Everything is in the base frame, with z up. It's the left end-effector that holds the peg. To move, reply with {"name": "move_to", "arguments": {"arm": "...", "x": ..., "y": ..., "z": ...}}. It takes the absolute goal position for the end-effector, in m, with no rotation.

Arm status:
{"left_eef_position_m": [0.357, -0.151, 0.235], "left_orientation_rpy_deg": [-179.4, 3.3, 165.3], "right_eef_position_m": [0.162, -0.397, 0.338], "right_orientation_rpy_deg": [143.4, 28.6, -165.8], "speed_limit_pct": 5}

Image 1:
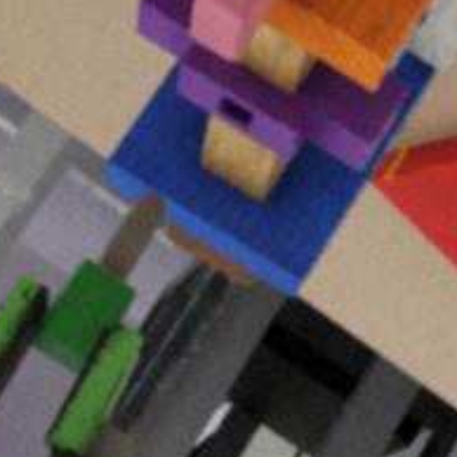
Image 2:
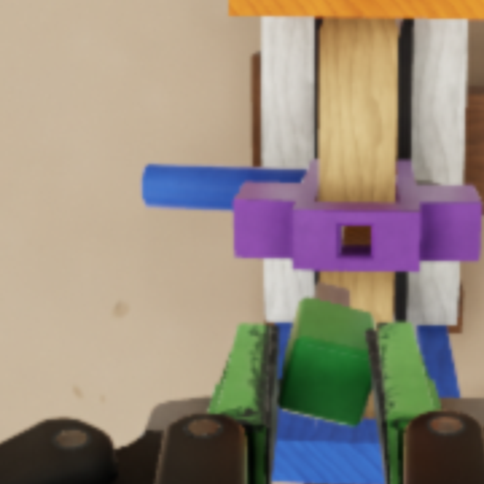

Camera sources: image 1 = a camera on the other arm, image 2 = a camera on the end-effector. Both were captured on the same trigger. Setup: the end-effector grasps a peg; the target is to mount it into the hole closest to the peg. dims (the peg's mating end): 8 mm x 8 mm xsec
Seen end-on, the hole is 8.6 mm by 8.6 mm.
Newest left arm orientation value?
[-179.4, 3.3, 165.3]
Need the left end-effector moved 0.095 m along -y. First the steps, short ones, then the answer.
Now at [0.357, -0.151, 0.235]
Move by [0.000, -0.095, 0.000]
x: 0.357 + 0.000 = 0.357
y: -0.151 - 0.095 = -0.246
z: 0.235 + 0.000 = 0.235
Answer: {"name": "move_to", "arguments": {"arm": "left", "x": 0.357, "y": -0.246, "z": 0.235}}
